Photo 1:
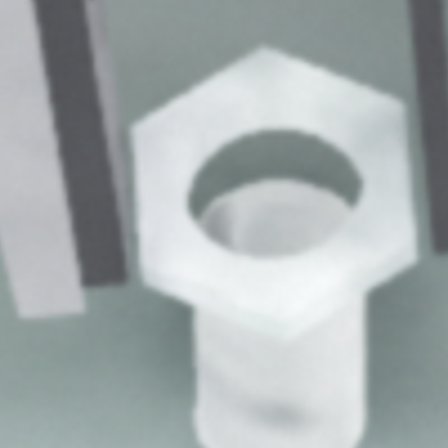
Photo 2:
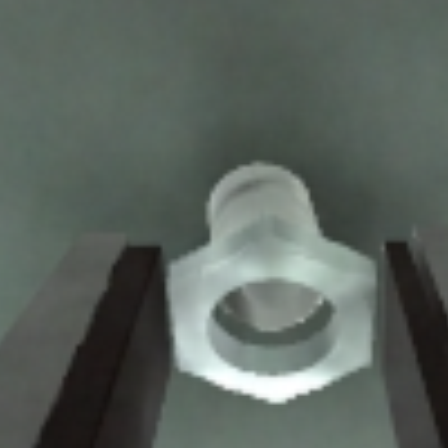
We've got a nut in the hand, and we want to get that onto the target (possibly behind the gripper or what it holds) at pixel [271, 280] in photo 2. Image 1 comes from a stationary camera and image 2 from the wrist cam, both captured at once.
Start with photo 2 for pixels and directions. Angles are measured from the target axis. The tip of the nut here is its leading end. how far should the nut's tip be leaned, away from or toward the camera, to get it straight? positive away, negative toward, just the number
+15°
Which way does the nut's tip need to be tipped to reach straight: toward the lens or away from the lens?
Away from the lens, by 15°.
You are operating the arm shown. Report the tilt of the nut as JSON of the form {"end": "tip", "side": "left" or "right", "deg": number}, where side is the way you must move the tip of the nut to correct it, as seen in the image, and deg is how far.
{"end": "tip", "side": "left", "deg": 6}
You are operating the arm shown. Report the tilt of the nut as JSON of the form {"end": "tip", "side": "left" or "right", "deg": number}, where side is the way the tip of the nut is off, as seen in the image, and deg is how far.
{"end": "tip", "side": "right", "deg": 6}
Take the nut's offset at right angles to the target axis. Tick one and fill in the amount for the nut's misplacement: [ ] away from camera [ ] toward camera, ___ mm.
Away from camera, 0.6 mm
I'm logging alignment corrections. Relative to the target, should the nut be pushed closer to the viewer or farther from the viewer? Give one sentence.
It should be pushed closer to the viewer.
